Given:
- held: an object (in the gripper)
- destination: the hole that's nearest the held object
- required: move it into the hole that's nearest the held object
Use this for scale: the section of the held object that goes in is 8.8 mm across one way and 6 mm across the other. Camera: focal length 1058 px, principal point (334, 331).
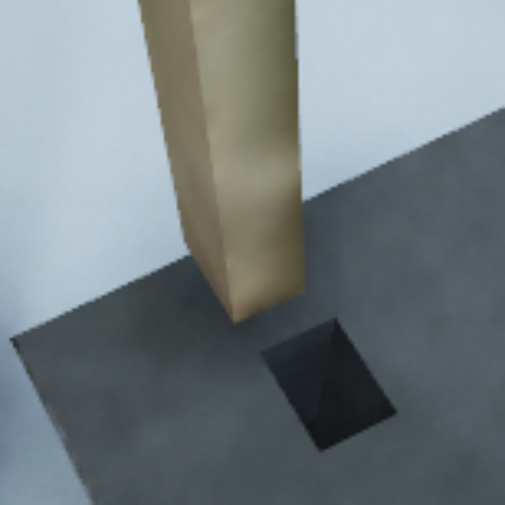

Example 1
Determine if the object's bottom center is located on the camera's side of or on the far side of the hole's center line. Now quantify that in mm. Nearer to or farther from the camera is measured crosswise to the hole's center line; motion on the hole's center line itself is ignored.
far side, 6.9 mm
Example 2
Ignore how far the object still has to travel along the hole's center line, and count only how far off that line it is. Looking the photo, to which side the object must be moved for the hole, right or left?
Right
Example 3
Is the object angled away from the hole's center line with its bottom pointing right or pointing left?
right
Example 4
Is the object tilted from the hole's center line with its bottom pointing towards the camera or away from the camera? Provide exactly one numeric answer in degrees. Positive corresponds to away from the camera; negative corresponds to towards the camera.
-7
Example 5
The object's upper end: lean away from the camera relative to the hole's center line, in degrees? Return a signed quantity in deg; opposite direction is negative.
7
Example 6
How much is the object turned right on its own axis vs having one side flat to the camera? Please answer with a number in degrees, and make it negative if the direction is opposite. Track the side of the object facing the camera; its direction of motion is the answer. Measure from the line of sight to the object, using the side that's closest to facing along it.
23
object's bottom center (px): (243, 268)
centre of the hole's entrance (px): (328, 383)
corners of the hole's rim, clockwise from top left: (259, 352), (334, 314), (397, 413), (321, 455)
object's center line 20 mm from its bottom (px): (223, 83)
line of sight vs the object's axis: 35°
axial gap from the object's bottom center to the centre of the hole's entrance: 5.1 mm
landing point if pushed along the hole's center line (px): (243, 296)
